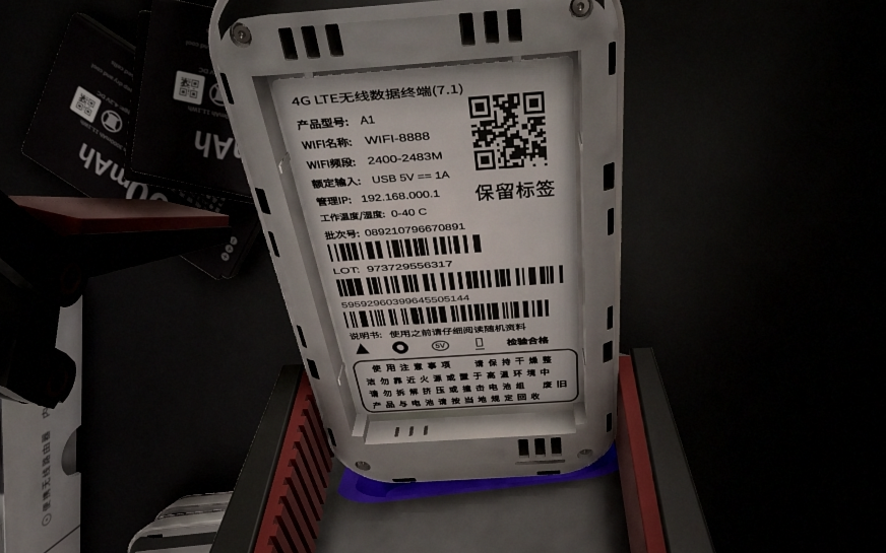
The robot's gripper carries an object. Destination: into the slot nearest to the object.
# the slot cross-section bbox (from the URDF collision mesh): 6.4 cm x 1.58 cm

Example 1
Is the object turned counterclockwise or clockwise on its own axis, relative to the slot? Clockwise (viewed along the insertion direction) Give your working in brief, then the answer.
Across its leading end, its midline runs from (379, 471) to (579, 460)
Matched to the slot, that would run from (380, 466) to (580, 464)
So it's rolled about 3° counterclockwise
Answer: Counterclockwise
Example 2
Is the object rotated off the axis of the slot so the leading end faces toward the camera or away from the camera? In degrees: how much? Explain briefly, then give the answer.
If it were straight, the object would be seen about 41° from end-on
It's seen about 43° from end-on
Its back end leans 43 - 41 = 2° away from the camera, so its leading end points toward the camera
Answer: Toward, 2°
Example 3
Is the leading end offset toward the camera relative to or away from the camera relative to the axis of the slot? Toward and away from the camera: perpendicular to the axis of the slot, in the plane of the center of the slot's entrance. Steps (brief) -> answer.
Leading end at (478, 465), slot at (482, 459)
Gap along the axis ≈ 4.0 mm
Pushed straight in, it lands at (483, 476)
Its miss has a component of 15.6 px toward the camera
Scale that way ≈ 3.22 px/mm
Offset = 15.6 / 3.22 = 4.8 mm
Answer: Toward
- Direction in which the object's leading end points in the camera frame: [0.08, 0.80, 0.59]
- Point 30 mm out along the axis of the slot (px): (445, 373)
